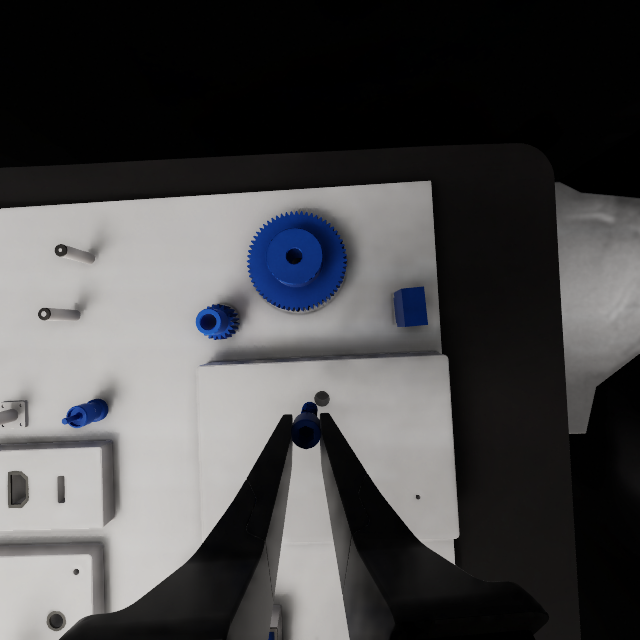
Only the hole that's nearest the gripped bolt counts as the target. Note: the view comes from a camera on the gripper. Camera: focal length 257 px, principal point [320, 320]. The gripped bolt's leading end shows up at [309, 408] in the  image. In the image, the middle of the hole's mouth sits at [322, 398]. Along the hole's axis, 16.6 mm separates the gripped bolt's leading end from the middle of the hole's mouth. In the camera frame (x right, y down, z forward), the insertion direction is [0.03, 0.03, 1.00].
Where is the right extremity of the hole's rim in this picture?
[329, 399]
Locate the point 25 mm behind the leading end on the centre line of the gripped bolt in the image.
[306, 431]
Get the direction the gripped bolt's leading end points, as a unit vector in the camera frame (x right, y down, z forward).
[0.02, -0.03, 1.00]
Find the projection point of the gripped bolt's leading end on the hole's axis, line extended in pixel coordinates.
[321, 407]
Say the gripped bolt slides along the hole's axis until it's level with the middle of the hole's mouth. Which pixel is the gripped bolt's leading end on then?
[311, 400]
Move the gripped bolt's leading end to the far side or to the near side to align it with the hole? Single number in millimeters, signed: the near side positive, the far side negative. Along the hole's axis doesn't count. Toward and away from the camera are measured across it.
2
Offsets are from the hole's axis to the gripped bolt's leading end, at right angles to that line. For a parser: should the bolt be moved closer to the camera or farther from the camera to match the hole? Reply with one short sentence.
It should be moved closer to the camera.
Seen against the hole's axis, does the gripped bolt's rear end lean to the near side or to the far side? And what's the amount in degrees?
far side, 4 degrees
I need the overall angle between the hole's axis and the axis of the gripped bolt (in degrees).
4 degrees
